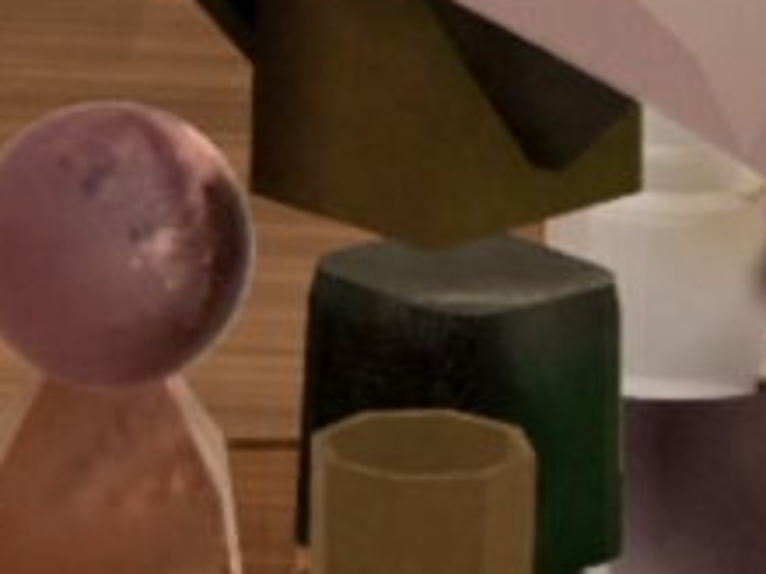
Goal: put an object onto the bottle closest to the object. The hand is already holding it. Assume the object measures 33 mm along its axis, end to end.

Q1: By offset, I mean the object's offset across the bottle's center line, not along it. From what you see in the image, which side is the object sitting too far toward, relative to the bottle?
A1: The right
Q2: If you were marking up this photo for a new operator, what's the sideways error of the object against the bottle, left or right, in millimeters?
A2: Right, 1.6 mm
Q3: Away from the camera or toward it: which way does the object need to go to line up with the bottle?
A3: away
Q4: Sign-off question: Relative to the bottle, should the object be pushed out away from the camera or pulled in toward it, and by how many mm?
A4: Out away from the camera, 6.8 mm
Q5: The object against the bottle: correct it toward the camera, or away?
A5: away
